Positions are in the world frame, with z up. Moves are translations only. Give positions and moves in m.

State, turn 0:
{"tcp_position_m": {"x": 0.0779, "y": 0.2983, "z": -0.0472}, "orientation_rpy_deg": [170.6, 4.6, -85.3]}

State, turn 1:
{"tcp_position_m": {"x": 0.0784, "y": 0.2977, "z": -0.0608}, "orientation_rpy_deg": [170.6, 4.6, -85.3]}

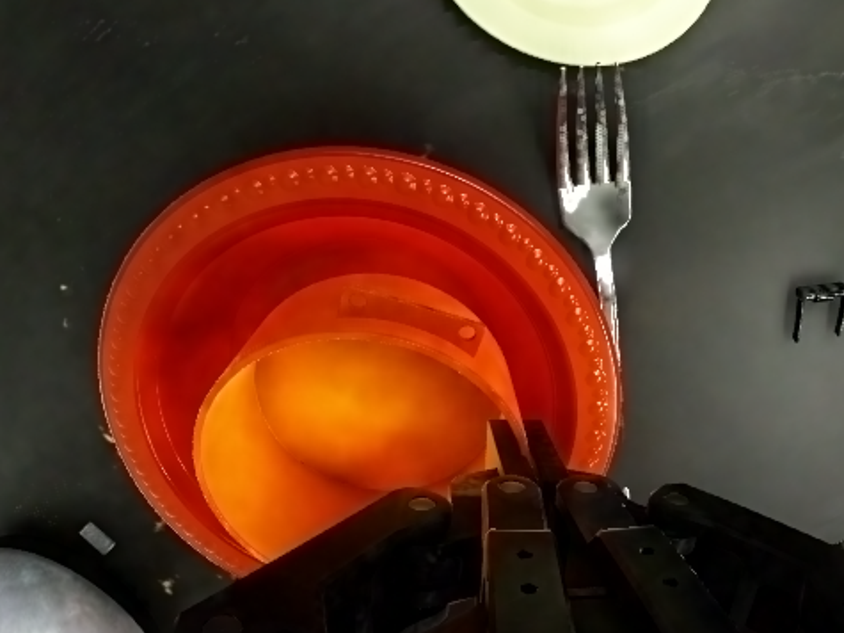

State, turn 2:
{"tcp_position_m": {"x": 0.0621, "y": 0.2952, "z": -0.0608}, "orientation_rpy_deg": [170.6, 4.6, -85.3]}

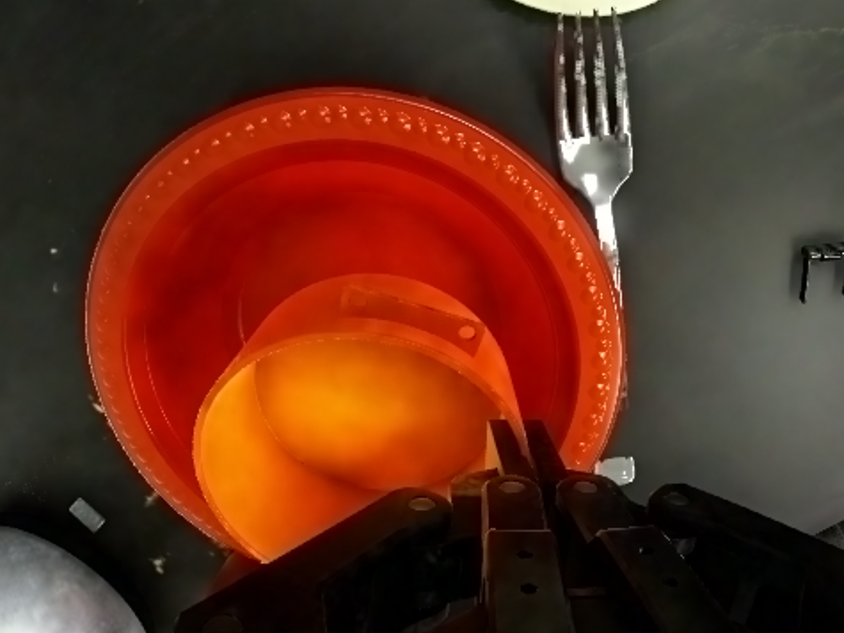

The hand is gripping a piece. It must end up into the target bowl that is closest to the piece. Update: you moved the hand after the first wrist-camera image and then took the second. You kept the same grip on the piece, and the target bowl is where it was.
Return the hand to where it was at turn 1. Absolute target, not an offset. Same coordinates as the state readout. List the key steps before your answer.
Now at {"x": 0.0621, "y": 0.2952, "z": -0.0608}
Move by {"x": 0.0163, "y": 0.0025, "z": 0.0000}
x: 0.0621 + 0.0163 = 0.0784
y: 0.2952 + 0.0025 = 0.2977
z: -0.0608 + 0.0000 = -0.0608
Answer: {"x": 0.0784, "y": 0.2977, "z": -0.0608}
